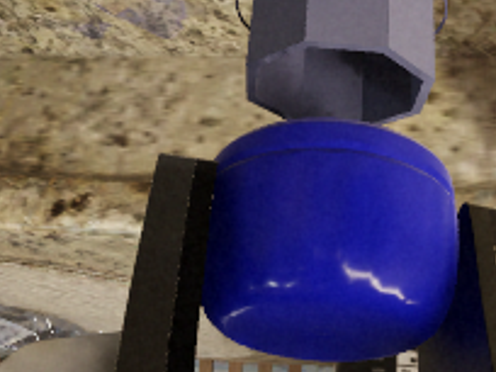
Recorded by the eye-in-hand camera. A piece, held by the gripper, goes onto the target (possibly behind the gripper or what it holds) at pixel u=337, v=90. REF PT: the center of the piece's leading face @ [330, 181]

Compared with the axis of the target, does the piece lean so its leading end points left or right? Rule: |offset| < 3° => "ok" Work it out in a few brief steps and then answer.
Leading end at [330, 181]
20 mm back along its center line: [322, 329]
If it were straight, that would be at [321, 335]
The difference has a component of 0.1 px right
At about 8.51 px/mm, that's 0.1 / 8.51 = 0.0 mm
Its rear end leans asin(0.0 / 20) = 0° that way
Answer: ok

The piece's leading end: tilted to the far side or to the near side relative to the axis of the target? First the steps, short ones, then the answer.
If it were straight, the piece would be seen about 69° from end-on
It's seen about 61° from end-on
Its rear end leans 69 - 61 = 8° to the near side, so its leading end points to the far side
Answer: far side
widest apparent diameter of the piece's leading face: 242 px
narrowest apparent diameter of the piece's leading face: 120 px
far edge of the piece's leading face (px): [327, 233]
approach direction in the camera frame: [0.05, -0.88, 0.48]
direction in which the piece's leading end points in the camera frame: [0.05, -0.80, 0.60]
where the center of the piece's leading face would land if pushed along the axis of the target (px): [335, 90]
